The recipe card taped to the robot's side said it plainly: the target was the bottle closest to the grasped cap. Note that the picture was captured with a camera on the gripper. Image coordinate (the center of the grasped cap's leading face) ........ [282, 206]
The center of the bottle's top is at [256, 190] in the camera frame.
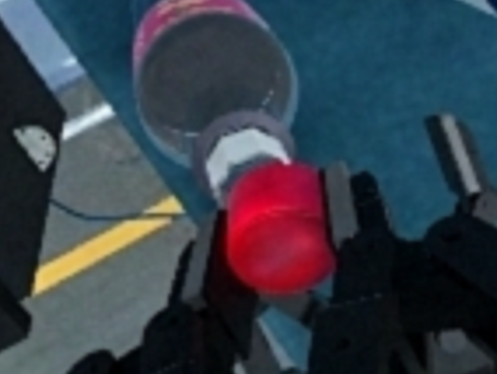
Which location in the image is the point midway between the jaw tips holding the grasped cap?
[286, 227]
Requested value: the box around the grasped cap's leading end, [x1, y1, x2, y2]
[228, 162, 336, 246]
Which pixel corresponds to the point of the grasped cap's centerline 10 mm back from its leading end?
[284, 230]
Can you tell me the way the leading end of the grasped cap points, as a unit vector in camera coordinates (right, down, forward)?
[-0.07, -0.51, 0.86]
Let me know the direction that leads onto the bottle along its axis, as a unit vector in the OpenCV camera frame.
[-0.26, -0.37, 0.89]
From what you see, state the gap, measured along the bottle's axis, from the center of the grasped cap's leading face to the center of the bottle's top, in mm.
6.3
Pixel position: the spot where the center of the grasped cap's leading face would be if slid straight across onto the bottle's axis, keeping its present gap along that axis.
[260, 201]
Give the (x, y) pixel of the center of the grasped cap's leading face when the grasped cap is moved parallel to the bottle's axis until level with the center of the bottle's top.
[277, 194]
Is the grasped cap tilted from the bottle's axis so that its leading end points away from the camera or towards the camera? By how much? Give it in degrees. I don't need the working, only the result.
5° towards
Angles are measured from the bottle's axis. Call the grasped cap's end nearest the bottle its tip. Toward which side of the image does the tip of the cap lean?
Right
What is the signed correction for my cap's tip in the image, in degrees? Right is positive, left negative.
-13°
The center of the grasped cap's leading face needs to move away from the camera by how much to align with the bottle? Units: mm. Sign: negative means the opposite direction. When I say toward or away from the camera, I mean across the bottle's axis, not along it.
-4.2
